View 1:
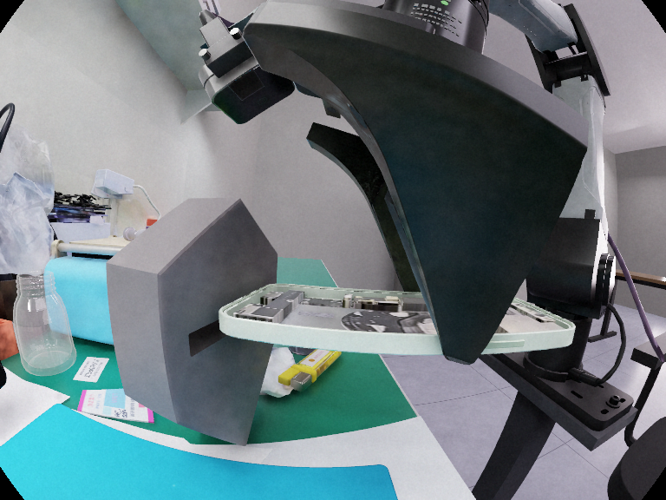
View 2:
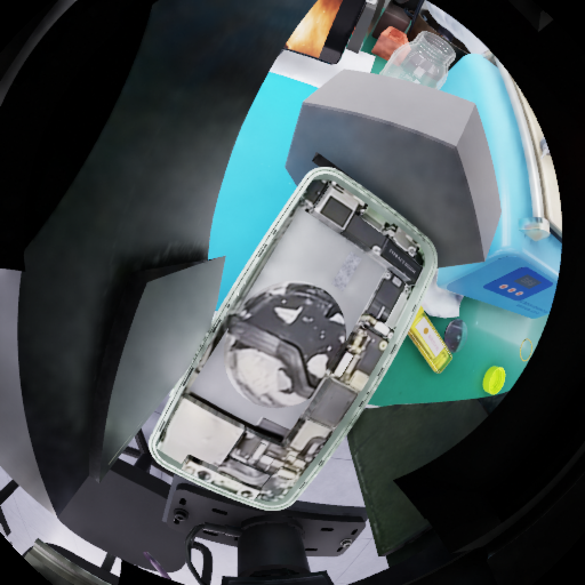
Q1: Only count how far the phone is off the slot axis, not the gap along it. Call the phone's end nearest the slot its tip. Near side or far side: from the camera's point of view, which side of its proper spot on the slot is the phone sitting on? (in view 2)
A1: Near side

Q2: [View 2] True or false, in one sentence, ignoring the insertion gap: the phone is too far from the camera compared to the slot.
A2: False, it is not too far from the camera.

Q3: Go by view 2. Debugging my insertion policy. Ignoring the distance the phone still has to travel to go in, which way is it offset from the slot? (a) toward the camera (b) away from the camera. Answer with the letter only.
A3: a

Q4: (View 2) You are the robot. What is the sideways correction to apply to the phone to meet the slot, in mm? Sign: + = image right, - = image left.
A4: -5 mm

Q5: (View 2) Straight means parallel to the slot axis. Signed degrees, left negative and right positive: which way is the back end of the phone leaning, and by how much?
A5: +4°

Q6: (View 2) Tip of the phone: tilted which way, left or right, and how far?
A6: 4° to the left

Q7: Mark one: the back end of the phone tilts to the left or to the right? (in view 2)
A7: right
